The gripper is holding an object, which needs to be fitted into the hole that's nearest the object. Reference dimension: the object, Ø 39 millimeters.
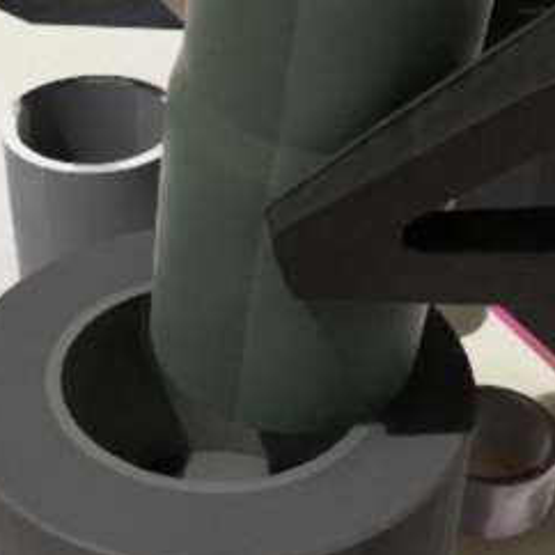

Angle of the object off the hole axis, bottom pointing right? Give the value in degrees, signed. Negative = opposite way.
-4.3
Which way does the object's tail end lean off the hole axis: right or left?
right
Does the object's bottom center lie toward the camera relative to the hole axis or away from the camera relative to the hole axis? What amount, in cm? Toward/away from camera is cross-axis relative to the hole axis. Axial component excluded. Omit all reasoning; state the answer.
away, 0.7 cm
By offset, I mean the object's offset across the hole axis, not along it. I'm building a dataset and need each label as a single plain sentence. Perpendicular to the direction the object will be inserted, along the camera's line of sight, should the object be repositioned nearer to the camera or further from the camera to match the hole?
It should be repositioned nearer to the camera.
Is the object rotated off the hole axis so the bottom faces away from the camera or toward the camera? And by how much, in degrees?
away, 7.4°
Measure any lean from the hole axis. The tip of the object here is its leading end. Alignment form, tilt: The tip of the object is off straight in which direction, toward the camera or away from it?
The tip is off straight by 7.4° away from the camera.
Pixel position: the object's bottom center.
[283, 334]
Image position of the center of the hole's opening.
[214, 375]
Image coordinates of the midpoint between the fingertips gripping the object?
[235, 138]
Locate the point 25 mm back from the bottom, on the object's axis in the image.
[303, 206]
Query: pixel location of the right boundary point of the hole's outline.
[368, 379]
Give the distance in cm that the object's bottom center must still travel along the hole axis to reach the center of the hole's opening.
0.3 cm
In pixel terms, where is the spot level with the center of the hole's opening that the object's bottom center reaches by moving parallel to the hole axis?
[282, 348]
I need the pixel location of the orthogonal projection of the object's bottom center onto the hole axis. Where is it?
[214, 361]
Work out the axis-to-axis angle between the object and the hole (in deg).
8.6°
